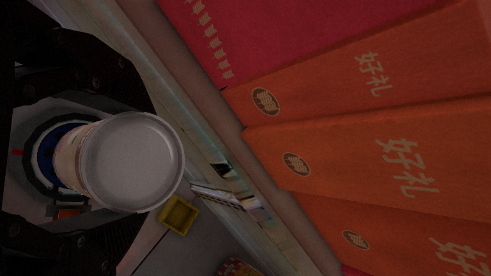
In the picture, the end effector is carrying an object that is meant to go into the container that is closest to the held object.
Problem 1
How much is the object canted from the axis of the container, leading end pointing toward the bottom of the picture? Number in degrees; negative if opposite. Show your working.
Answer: Leading end at (94, 158)
50 mm back along its center line: (111, 159)
If it were straight, that would be at (100, 159)
The difference has a component of 0.1 px toward the bottom of the picture
At about 1.35 px/mm, that's 0.1 / 1.35 = 0.1 mm
Its rear end leans asin(0.1 / 50) = 0° that way
Final answer: 0

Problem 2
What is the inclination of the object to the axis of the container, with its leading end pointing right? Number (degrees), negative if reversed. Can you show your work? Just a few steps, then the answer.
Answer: Leading end at (94, 158)
50 mm back along its center line: (111, 159)
If it were straight, that would be at (100, 159)
The difference has a component of 10.3 px right
At about 1.49 px/mm, that's 10.3 / 1.49 = 6.9 mm
Its rear end leans asin(6.9 / 50) = 8° that way, so its leading end points left
Final answer: -8
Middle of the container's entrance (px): (78, 157)
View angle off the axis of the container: 3°
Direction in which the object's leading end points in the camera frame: [-0.66, 0.04, 0.75]

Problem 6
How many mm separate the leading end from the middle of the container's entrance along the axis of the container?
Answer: Hard to tell from nearly end-on: roughly 0 to 26 mm. A side view would settle it.
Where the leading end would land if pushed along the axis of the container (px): (93, 158)
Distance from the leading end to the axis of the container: 12.0 mm
